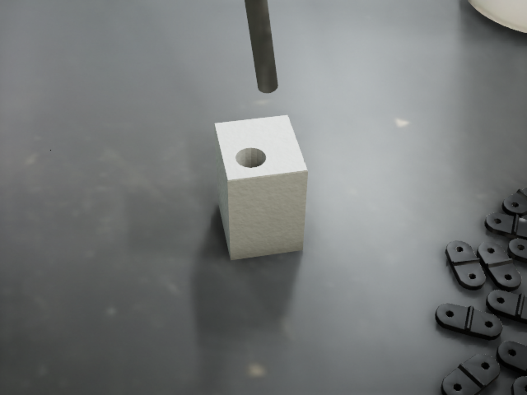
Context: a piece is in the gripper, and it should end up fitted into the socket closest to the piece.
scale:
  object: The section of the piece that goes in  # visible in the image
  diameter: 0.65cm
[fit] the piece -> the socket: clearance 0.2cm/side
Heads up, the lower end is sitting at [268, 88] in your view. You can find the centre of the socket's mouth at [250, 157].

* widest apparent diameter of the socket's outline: 31 px
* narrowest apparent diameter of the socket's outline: 20 px
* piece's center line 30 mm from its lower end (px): [256, 8]
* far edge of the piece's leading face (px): [268, 81]
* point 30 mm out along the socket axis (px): [250, 85]
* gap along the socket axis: 26.8 mm
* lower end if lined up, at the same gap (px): [250, 94]
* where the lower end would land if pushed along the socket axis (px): [267, 151]
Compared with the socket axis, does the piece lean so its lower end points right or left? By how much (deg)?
right, 7°
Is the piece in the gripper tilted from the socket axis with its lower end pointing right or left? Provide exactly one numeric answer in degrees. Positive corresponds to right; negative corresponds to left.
7
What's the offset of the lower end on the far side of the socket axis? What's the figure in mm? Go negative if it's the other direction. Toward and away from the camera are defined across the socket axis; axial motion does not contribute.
3.3
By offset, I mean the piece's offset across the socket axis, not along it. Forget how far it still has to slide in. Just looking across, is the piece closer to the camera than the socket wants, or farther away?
farther away
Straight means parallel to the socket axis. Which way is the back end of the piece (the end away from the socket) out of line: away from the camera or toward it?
Toward it
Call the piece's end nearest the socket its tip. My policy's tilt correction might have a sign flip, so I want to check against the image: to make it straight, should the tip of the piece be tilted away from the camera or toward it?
The tip should be tilted toward the camera.
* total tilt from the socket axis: 8°
